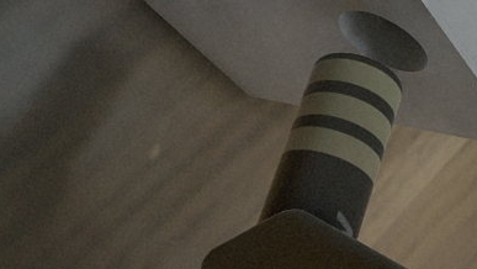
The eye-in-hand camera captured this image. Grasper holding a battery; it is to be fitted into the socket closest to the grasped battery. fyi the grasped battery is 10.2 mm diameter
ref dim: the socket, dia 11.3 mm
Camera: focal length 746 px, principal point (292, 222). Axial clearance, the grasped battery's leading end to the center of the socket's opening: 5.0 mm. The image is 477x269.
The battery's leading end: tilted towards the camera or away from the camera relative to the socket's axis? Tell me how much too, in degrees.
9 degrees away
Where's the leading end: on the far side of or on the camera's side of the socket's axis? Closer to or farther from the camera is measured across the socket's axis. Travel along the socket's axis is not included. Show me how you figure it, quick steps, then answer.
Leading end at (361, 70), socket at (382, 42)
Gap along the axis ≈ 5.0 mm
Pushed straight in, it lands at (382, 32)
Its miss has a component of 8.6 px towards the camera
Scale that way ≈ 3.77 px/mm
Offset = 8.6 / 3.77 = 2.3 mm
Answer: Camera's side
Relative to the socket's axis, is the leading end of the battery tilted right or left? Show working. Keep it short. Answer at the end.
Leading end at (361, 70)
10 mm back along its center line: (334, 150)
If it were straight, that would be at (317, 147)
The difference has a component of 15.8 px right
At about 9.37 px/mm, that's 15.8 / 9.37 = 1.7 mm
Its tail end leans asin(1.7 / 10) = 10° that way, so its leading end points left
Answer: Left
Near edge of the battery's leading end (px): (372, 47)
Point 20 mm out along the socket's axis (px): (297, 193)
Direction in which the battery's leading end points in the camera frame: [0.31, -0.90, 0.30]
